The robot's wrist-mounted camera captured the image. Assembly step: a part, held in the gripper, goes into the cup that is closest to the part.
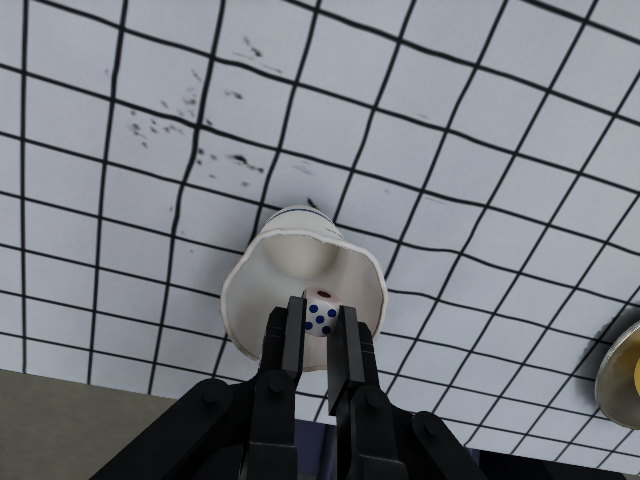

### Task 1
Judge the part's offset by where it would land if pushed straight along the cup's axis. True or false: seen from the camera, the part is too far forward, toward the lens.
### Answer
True
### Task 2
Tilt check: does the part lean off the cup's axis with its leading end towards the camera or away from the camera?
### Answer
Away
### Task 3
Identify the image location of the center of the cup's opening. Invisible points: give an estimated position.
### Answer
[308, 307]
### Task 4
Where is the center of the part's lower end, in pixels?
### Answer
[317, 303]
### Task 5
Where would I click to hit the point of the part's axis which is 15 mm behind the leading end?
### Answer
[319, 318]
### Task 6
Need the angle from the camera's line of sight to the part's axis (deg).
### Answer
24 degrees
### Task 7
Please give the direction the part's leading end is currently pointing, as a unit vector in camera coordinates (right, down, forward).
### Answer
[-0.08, -0.24, 0.97]
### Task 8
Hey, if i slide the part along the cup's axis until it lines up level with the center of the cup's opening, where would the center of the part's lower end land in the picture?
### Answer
[316, 300]
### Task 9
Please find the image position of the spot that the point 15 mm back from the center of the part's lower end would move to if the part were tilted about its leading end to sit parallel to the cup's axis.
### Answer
[318, 324]
